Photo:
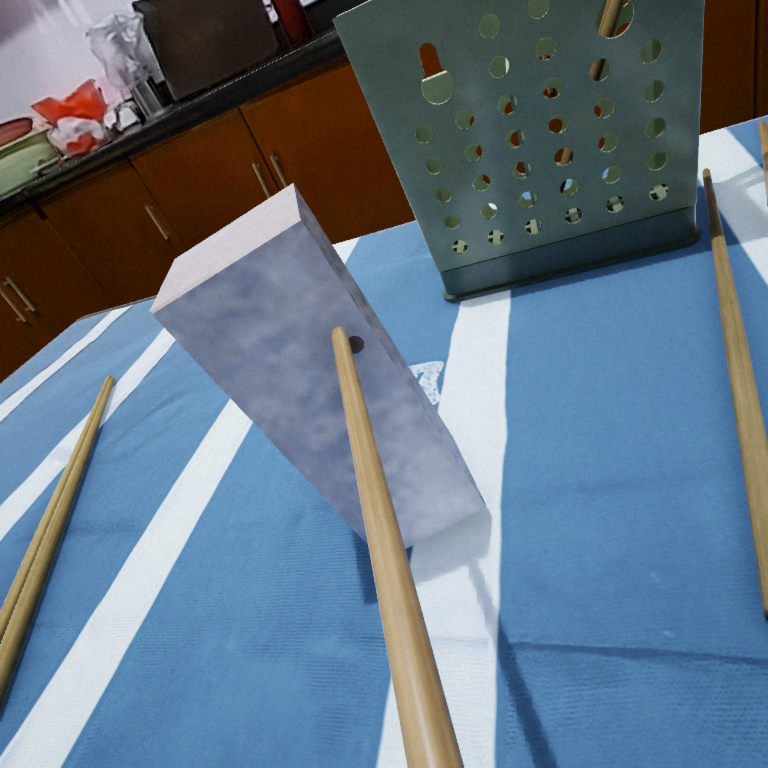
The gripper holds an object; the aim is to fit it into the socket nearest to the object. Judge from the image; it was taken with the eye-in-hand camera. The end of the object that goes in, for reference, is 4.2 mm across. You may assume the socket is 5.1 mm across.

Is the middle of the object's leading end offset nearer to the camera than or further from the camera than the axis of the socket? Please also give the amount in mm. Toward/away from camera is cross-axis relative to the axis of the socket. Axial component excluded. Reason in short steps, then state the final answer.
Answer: Leading end at (338, 331), socket at (354, 345)
Gap along the axis ≈ 2.8 mm
Pushed straight in, it lands at (337, 326)
Its miss has a component of 22.6 px nearer to the camera
Scale that way ≈ 3.6 px/mm
Offset = 22.6 / 3.6 = 6.3 mm
Final answer: Nearer, 6.3 mm

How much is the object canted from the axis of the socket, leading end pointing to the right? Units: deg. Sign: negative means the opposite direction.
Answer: 1

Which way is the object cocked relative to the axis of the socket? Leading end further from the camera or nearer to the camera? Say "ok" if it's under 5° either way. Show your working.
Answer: If it were straight, the object would be seen about 27° from end-on
It's seen about 30° from end-on
Its tail end leans 30 - 27 = 3° further from the camera, so its leading end points nearer to the camera
Final answer: ok

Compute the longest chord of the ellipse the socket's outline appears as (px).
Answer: 20 px

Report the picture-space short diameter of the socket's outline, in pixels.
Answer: 18 px

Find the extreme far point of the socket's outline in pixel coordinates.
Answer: (356, 353)

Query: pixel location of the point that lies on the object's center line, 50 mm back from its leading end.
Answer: (371, 481)

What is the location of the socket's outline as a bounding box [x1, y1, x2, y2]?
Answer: [344, 335, 364, 353]

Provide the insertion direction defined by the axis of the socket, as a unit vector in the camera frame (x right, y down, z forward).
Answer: [-0.18, -0.52, 0.83]

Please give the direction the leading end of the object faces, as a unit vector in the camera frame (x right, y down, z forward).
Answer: [-0.18, -0.57, 0.80]

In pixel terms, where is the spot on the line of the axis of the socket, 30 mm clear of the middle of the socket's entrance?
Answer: (374, 412)

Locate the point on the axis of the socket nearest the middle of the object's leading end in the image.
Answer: (355, 350)

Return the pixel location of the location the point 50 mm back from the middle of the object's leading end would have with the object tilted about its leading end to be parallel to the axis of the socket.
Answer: (372, 468)

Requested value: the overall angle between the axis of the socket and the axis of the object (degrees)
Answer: 3°
